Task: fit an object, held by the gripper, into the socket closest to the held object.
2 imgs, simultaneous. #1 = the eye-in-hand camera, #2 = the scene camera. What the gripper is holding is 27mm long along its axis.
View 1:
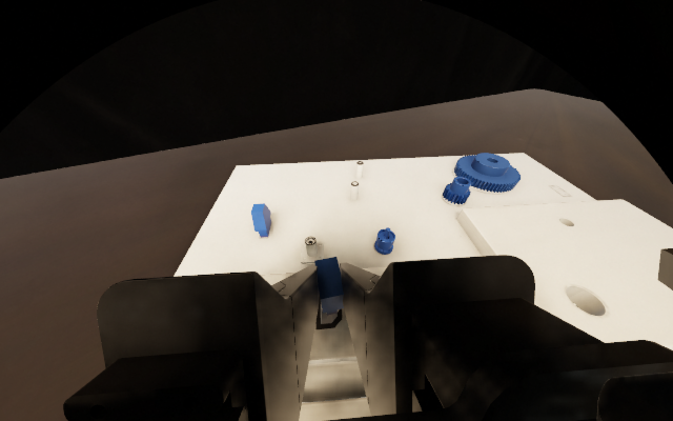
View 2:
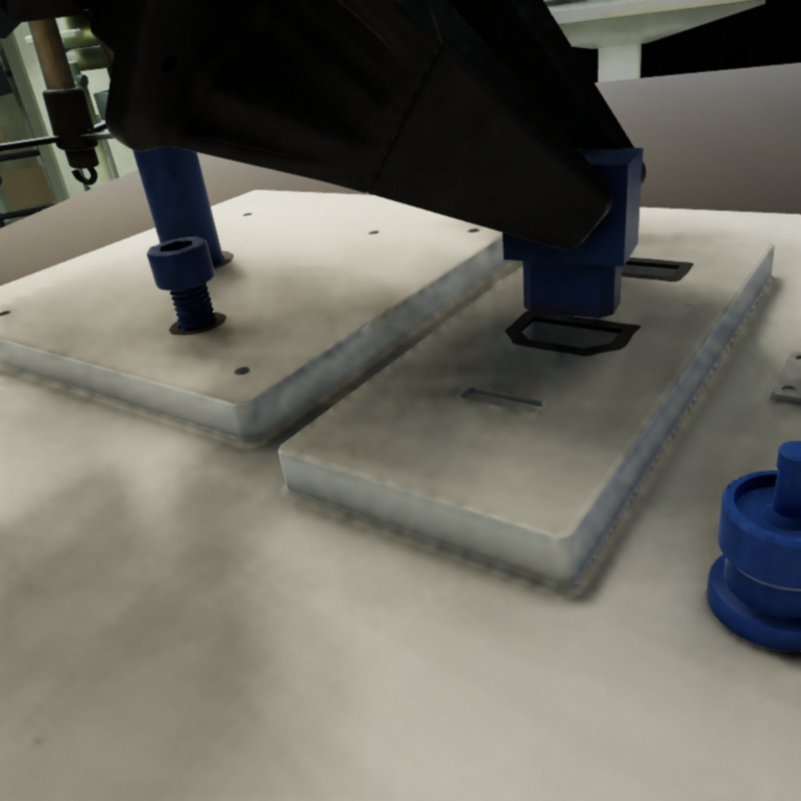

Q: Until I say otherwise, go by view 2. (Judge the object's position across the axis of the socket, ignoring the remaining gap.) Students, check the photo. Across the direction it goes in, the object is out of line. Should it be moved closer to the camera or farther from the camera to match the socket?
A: Farther

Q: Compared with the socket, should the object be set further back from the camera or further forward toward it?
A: Further back

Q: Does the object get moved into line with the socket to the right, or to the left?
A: left
